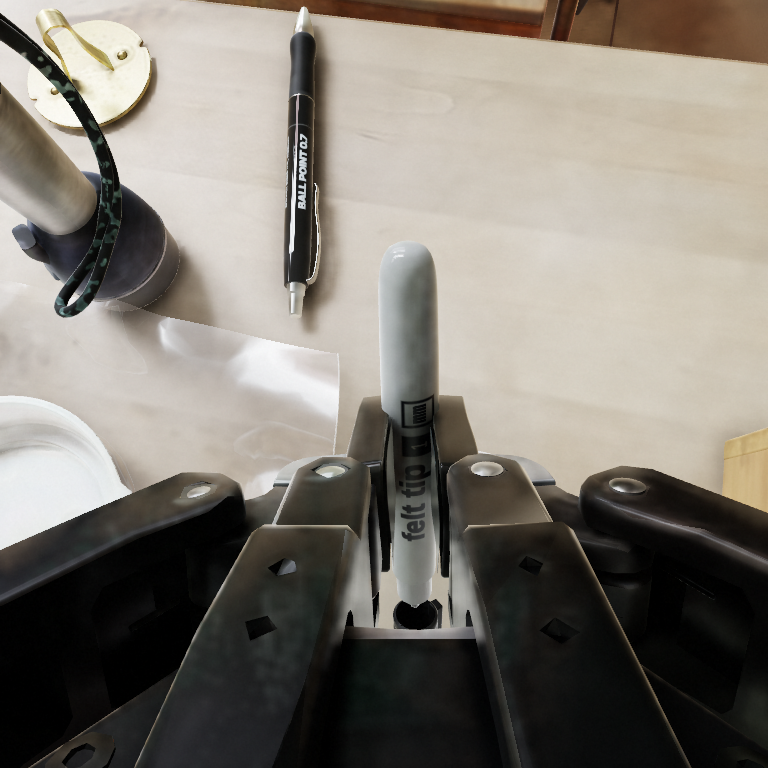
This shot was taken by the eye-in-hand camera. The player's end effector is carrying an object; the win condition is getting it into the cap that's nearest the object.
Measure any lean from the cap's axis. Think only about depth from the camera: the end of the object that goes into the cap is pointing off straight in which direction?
Away from the camera
